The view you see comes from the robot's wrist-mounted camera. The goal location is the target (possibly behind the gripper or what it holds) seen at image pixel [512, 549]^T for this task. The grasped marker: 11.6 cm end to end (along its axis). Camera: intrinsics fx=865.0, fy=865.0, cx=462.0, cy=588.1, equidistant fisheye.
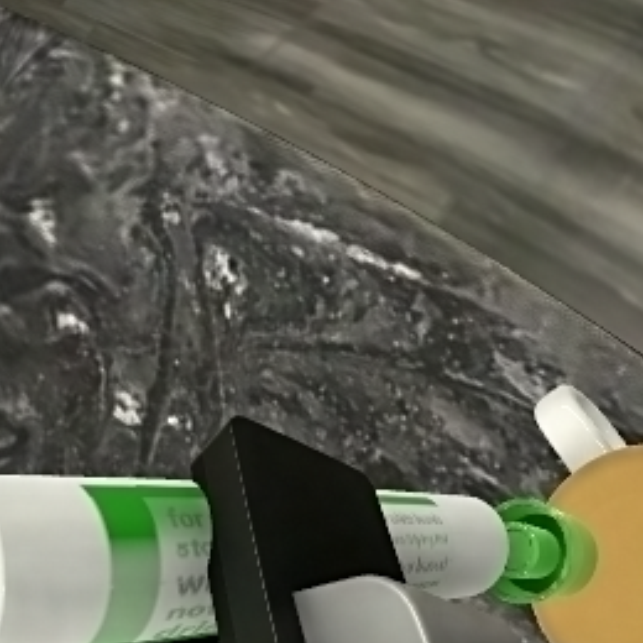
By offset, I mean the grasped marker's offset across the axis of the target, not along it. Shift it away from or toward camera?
Toward
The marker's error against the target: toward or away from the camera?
Away
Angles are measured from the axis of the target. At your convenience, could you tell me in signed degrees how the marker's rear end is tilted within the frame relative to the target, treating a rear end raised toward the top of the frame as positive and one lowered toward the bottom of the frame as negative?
-4°
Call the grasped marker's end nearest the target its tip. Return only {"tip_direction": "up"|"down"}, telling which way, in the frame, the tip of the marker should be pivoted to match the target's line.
{"tip_direction": "down"}
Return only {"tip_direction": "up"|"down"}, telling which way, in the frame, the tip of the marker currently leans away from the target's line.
{"tip_direction": "up"}
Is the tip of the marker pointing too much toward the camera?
Yes
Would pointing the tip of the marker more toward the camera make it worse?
Yes
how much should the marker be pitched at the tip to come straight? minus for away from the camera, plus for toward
-5°
